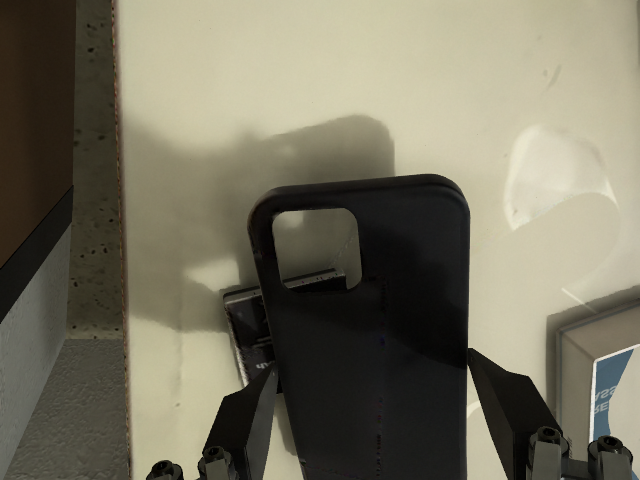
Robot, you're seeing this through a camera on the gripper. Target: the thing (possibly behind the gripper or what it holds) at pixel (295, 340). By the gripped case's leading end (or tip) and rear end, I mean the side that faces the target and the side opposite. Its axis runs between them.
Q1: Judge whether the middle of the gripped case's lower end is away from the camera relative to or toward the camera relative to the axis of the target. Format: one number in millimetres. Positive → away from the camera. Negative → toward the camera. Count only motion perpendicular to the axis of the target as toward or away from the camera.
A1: 10.0

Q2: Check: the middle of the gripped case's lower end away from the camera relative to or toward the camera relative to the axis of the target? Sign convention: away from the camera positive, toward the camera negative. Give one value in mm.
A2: 10.0

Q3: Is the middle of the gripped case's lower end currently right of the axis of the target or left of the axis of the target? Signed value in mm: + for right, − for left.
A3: 26.8

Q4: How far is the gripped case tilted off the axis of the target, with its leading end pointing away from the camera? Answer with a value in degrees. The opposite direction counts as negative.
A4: -1

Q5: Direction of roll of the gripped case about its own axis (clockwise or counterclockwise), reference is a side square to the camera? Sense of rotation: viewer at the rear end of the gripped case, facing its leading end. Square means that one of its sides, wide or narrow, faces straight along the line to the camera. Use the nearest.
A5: Counterclockwise
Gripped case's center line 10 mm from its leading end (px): [372, 373]
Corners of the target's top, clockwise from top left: [221, 302], [346, 272], [359, 374], [247, 403]
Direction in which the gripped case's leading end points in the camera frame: [0.05, -0.48, 0.87]
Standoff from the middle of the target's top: 16.9 mm
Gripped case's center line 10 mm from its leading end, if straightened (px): [379, 371]
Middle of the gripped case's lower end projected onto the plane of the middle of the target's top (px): [359, 333]
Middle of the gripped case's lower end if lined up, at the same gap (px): [302, 364]
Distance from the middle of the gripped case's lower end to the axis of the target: 28.6 mm
